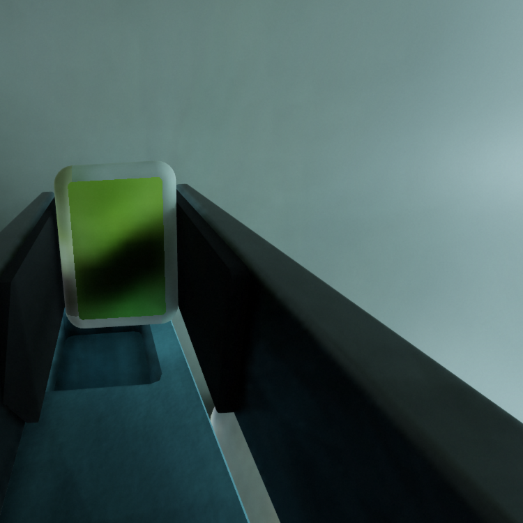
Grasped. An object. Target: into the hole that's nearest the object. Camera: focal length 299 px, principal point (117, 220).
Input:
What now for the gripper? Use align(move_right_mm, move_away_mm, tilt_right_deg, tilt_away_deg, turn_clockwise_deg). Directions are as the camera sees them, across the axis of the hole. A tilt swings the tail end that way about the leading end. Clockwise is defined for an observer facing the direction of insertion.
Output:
align(-8.8, -4.5, 0, -1, 0)
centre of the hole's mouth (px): (97, 319)
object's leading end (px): (120, 285)
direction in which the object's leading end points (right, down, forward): [0.06, 0.98, 0.18]
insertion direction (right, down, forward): [0.06, 0.98, 0.21]
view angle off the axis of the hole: 60 degrees
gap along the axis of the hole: 9.8 mm
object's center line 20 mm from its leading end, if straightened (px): (116, 232)
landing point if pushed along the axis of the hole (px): (121, 310)
